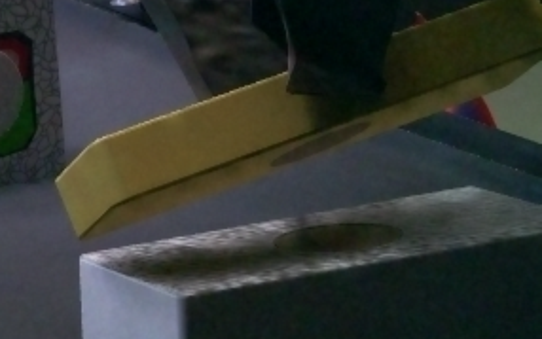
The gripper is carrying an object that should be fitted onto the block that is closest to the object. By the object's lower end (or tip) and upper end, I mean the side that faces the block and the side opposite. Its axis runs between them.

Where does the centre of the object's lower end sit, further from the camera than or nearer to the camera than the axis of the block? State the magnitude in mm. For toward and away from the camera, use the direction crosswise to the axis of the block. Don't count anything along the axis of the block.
1 mm nearer

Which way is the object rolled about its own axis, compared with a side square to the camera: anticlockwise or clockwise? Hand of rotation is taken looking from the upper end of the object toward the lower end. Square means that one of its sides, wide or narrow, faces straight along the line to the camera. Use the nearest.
anticlockwise

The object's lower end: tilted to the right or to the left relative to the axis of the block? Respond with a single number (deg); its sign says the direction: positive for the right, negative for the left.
19

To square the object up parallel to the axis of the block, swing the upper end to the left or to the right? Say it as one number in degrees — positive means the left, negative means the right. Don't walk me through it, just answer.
-19

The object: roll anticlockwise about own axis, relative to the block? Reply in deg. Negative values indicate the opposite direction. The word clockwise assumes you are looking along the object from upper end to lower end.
-5

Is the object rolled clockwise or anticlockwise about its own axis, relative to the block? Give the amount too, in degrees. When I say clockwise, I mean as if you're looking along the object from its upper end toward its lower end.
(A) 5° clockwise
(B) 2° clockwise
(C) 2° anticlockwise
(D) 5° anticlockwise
A

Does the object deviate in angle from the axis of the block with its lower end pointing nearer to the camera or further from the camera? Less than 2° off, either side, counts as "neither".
nearer

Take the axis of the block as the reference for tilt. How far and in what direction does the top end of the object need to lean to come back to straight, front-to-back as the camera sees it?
18° toward the camera

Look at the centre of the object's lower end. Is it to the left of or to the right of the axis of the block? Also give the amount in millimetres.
1 mm left

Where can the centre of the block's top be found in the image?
(335, 237)

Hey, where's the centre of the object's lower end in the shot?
(320, 144)

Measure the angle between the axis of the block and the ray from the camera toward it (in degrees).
78

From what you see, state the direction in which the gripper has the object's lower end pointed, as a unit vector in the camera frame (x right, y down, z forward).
[0.38, 0.92, -0.14]

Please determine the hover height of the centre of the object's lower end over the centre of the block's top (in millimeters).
15

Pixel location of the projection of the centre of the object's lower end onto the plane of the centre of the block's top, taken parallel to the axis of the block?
(327, 239)

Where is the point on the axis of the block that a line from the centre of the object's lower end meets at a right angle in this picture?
(329, 142)
